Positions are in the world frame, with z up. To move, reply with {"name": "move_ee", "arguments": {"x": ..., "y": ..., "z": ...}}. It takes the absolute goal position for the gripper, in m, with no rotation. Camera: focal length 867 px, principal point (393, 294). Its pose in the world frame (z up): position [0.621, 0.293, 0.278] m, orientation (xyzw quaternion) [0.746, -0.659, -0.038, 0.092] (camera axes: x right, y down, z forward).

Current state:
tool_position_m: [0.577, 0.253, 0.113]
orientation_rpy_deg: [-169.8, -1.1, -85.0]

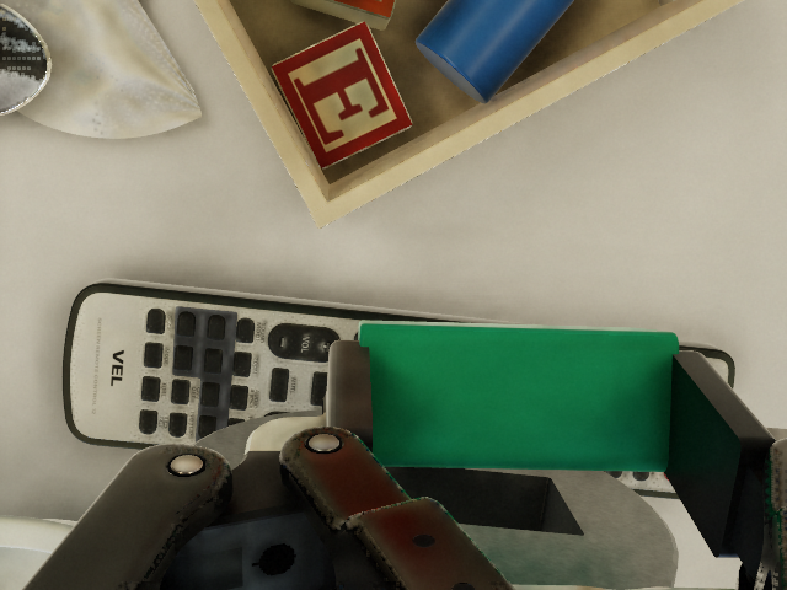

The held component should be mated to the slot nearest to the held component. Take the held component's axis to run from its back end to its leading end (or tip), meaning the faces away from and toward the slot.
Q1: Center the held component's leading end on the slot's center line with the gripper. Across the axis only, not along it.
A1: {"name": "move_ee", "arguments": {"x": 0.577, "y": 0.267, "z": 0.101}}
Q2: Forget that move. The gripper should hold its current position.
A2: {"name": "move_ee", "arguments": {"x": 0.577, "y": 0.253, "z": 0.113}}
